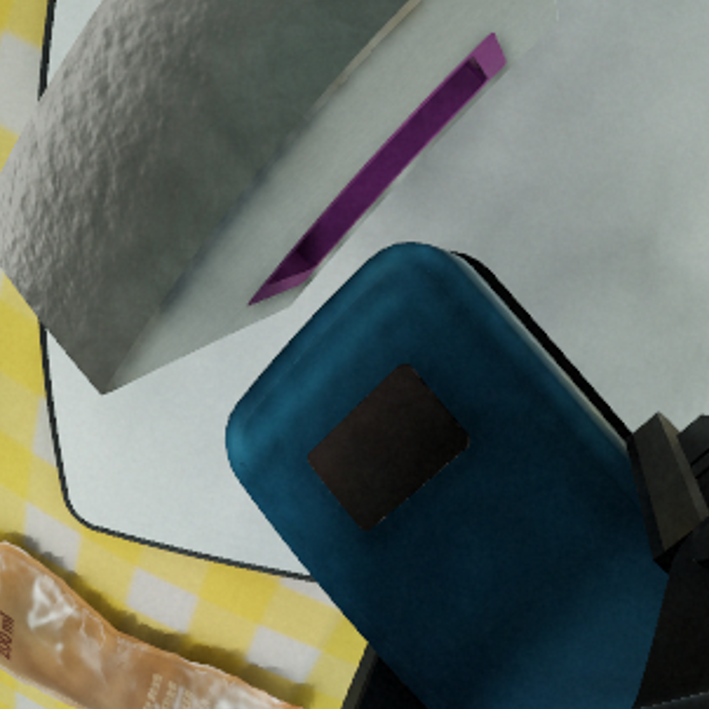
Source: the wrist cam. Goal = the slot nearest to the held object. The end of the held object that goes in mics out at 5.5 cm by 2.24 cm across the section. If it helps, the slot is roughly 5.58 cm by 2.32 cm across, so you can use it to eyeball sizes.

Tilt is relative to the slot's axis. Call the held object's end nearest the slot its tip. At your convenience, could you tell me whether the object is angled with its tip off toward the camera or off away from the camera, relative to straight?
Away
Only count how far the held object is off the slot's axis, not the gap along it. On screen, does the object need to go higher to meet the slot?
Yes
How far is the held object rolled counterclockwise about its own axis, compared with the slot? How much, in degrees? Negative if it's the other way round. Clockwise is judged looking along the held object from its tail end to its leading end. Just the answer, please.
0
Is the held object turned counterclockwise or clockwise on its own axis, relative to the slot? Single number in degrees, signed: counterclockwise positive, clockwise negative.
0
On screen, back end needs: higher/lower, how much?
Higher, 5°
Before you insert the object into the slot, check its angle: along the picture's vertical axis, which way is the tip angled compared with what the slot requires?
Up
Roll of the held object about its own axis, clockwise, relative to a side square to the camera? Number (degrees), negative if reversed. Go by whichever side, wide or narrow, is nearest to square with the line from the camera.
-25
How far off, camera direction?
8.3 mm too close to the camera.
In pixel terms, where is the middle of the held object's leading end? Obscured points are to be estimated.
(326, 330)
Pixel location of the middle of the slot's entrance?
(380, 174)
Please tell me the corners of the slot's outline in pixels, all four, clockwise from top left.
(472, 54), (489, 77), (312, 269), (265, 285)
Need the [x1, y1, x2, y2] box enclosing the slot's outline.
[265, 54, 489, 285]
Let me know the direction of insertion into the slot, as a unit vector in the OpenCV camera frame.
[-0.71, -0.70, -0.08]
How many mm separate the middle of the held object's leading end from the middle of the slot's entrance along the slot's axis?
14.8 mm
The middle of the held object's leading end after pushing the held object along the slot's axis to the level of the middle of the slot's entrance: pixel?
(268, 272)
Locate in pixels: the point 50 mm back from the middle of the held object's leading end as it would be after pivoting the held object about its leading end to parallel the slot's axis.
(527, 523)
